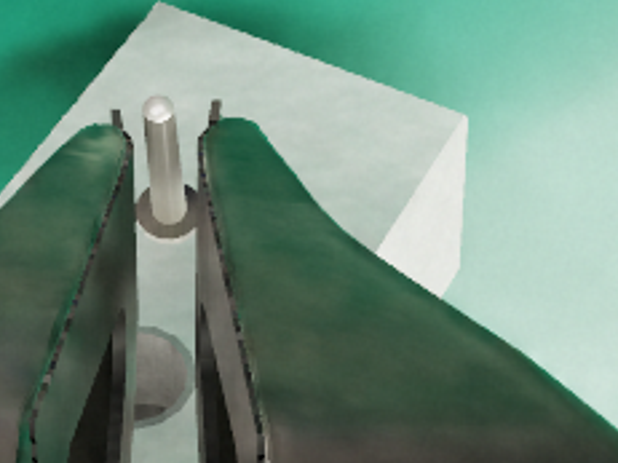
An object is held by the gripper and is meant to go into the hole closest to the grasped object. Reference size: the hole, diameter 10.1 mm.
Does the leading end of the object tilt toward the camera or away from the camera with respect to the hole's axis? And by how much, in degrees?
away, 10°

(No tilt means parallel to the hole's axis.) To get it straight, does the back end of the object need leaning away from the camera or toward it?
Away from the camera

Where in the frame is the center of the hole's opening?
(133, 375)

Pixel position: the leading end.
(170, 221)

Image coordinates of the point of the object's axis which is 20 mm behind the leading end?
(157, 100)

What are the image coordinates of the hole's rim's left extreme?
(80, 381)

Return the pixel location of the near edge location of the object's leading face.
(174, 251)

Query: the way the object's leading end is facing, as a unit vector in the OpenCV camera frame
[0.07, 0.59, 0.81]

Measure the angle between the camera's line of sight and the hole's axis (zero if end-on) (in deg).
36°

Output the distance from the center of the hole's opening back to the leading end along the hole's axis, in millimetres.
22 mm

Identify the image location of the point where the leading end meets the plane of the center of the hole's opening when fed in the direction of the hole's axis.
(185, 371)

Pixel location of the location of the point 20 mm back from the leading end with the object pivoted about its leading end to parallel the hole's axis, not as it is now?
(155, 65)

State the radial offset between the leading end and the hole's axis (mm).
5 mm

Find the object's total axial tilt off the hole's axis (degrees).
10°
